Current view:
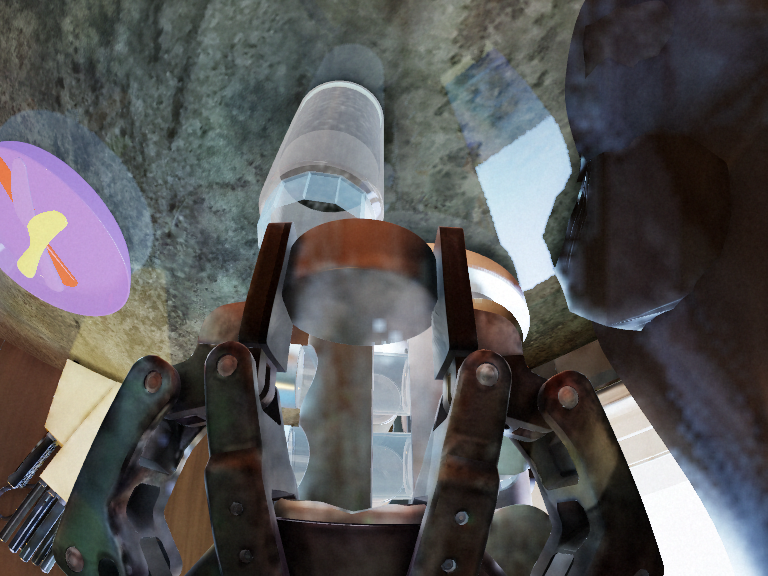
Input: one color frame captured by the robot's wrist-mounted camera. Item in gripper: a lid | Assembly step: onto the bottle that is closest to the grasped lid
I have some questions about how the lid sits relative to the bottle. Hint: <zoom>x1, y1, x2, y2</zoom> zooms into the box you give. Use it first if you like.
<zoom>190, 90, 530, 430</zoom>
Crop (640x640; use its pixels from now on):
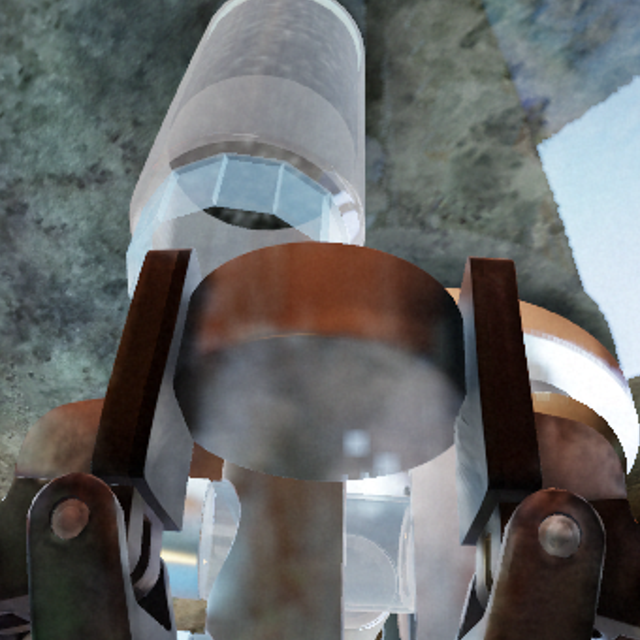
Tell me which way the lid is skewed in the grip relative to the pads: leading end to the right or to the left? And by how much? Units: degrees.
0°
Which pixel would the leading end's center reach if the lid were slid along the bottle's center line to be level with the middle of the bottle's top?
(326, 293)
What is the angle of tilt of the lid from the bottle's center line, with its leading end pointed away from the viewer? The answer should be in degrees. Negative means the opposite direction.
-6
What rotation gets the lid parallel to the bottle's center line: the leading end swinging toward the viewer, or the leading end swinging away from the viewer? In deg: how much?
Away, 6°
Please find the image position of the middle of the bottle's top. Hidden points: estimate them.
(235, 289)
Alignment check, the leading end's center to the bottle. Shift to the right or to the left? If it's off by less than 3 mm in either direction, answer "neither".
Left
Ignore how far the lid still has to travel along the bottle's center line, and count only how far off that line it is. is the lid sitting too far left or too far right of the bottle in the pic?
too far right
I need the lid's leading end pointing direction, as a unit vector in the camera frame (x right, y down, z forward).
[0.02, -0.84, 0.54]
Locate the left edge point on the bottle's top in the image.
(125, 278)
